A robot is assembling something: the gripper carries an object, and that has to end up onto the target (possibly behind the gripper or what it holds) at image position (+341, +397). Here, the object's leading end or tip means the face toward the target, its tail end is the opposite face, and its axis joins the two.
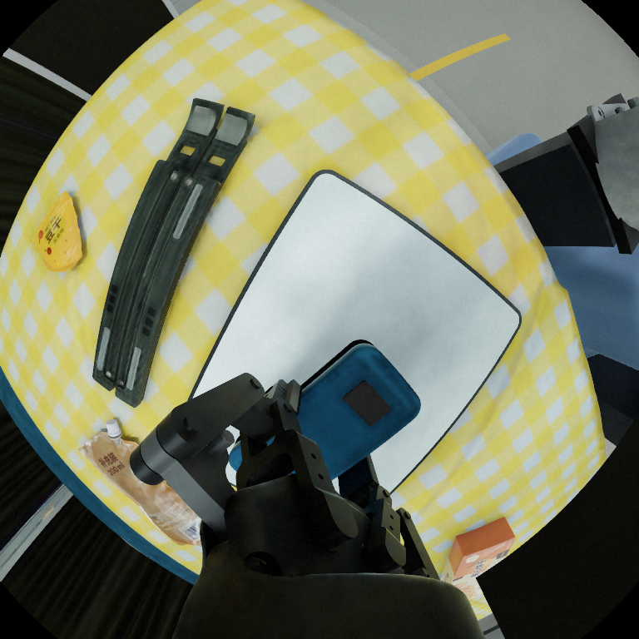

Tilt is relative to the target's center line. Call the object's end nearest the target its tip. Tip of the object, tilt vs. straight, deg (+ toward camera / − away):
-3.7°
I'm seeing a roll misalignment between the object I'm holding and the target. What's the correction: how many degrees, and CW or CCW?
16.7° CCW
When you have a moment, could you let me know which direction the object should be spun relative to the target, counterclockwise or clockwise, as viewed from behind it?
Counterclockwise
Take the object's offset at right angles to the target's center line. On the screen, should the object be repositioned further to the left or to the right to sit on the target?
It should be repositioned further to the right.
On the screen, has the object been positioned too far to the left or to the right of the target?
It has been positioned too far to the left.
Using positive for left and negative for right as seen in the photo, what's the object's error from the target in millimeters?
+16.5 mm
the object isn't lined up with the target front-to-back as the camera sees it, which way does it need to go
back, away from the camera
